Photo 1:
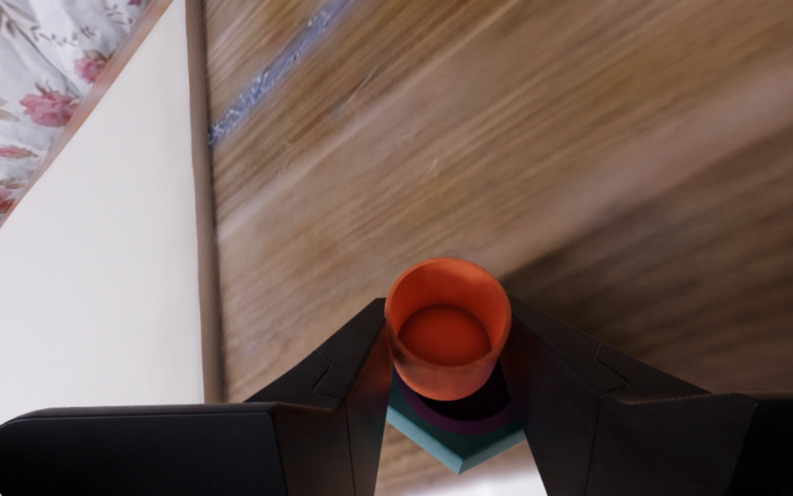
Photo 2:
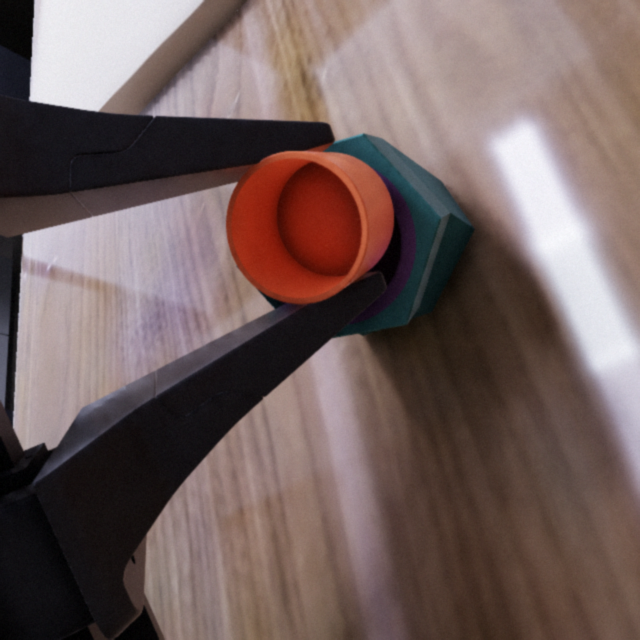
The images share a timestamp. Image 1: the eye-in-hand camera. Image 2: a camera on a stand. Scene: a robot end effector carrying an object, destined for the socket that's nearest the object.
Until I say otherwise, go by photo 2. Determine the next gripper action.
Shift the object 5.5 mm down in the image and 2.5 mm farther from the camera. Then guide it straight in.
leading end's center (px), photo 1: (443, 349)
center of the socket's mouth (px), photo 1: (463, 360)
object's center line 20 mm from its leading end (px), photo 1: (446, 318)
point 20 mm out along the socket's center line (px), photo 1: (468, 328)
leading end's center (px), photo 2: (333, 217)
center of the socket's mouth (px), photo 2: (332, 243)
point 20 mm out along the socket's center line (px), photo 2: (305, 254)
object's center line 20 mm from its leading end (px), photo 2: (303, 227)
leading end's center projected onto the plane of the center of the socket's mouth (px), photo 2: (335, 217)
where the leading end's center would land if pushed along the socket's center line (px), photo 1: (442, 351)
